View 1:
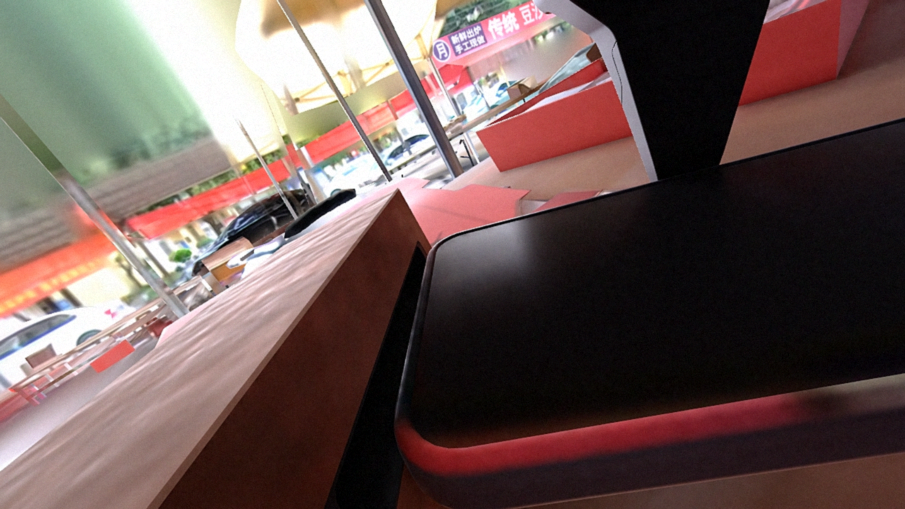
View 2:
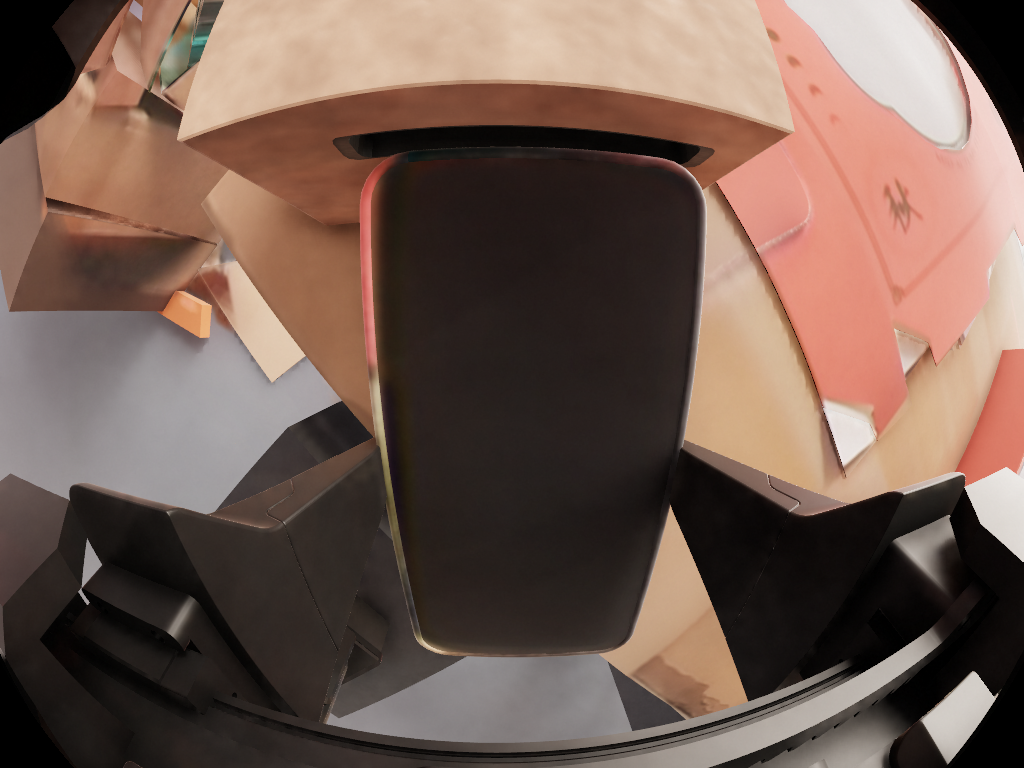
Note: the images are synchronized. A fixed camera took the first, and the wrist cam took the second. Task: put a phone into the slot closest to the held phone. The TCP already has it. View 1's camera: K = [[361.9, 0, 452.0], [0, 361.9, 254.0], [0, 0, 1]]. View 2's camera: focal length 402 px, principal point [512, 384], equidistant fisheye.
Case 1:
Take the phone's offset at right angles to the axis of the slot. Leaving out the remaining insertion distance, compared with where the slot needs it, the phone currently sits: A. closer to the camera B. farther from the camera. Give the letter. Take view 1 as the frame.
B

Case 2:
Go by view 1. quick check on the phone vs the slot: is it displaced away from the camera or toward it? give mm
away from the camera, 2 mm

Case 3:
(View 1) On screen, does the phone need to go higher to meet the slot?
No

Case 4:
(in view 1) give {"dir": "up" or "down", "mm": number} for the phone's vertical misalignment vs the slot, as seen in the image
{"dir": "up", "mm": 1}

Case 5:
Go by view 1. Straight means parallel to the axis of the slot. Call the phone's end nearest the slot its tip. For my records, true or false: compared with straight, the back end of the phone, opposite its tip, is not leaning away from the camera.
False

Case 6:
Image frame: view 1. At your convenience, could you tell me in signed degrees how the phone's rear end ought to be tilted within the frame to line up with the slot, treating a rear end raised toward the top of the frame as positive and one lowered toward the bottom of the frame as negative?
+9°
